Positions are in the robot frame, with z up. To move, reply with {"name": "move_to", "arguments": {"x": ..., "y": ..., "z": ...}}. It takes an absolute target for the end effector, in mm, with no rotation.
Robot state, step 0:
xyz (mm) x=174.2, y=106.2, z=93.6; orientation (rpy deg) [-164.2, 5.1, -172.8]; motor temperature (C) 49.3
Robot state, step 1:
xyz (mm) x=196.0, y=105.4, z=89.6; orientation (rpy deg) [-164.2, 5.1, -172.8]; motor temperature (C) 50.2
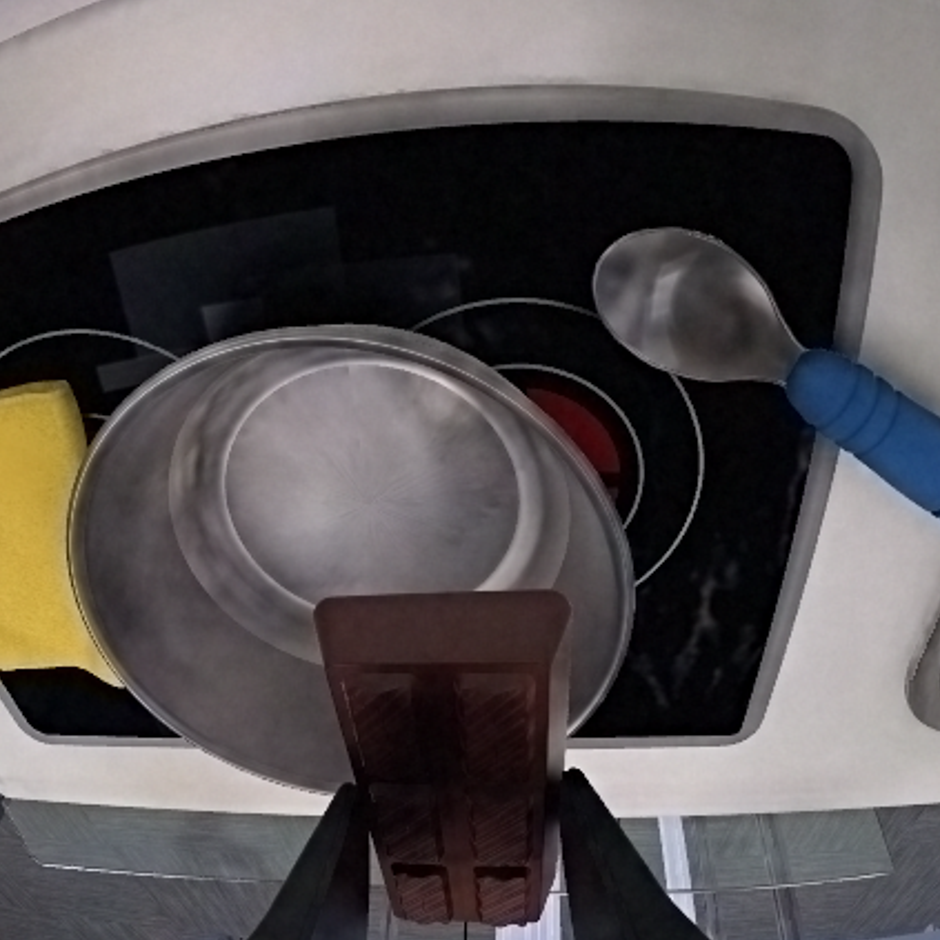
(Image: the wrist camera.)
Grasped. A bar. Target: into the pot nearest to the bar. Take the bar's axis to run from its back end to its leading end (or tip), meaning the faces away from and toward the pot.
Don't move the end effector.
{"name": "move_to", "arguments": {"x": 196.0, "y": 105.4, "z": 89.6}}
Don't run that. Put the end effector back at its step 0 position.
{"name": "move_to", "arguments": {"x": 174.2, "y": 106.2, "z": 93.6}}
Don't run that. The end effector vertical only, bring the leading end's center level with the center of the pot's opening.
{"name": "move_to", "arguments": {"x": 196.0, "y": 105.4, "z": 55.2}}
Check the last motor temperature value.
50.2 C
